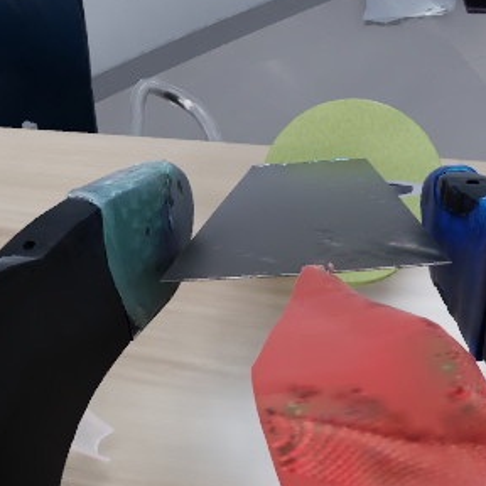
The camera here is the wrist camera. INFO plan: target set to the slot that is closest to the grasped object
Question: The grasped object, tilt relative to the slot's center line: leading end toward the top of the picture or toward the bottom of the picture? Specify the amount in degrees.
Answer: 0.9 degrees up
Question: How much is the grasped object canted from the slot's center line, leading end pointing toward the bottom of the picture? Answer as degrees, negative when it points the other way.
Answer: -0.9
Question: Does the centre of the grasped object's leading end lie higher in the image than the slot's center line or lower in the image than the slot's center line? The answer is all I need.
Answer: higher
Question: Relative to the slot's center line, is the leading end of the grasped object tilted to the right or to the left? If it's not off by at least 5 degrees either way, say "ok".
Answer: ok
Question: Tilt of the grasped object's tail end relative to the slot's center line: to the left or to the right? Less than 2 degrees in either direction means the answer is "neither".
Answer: neither
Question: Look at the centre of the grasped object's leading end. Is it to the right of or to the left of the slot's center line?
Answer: left
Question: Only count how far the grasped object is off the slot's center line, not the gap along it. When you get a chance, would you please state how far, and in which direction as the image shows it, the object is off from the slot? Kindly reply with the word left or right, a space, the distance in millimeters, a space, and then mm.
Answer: left 18.0 mm
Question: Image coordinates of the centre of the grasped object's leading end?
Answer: [308, 162]
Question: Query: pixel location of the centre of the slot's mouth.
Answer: [353, 192]
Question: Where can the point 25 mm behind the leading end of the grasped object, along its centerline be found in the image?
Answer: [310, 169]
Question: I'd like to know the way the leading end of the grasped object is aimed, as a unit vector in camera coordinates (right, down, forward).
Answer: [-0.09, -0.10, 0.99]
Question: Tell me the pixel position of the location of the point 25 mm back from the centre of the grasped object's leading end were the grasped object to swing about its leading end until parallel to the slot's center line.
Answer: [308, 168]
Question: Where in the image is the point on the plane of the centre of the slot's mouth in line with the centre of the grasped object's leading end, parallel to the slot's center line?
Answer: [309, 159]
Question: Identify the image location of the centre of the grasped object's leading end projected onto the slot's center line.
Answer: [355, 198]
